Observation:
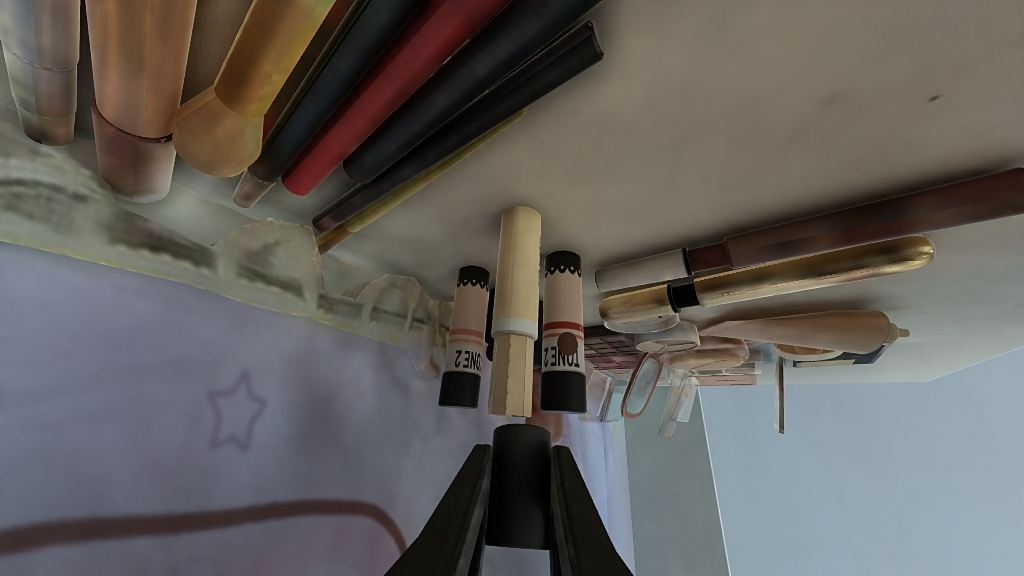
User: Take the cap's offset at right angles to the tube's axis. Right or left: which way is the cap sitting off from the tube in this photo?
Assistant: right

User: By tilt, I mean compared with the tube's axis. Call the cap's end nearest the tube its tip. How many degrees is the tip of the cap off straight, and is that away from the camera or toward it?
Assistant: 14°, away from the camera

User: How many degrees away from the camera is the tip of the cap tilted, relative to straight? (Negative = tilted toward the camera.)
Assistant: 14°

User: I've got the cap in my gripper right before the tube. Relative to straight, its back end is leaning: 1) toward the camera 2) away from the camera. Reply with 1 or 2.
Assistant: 1
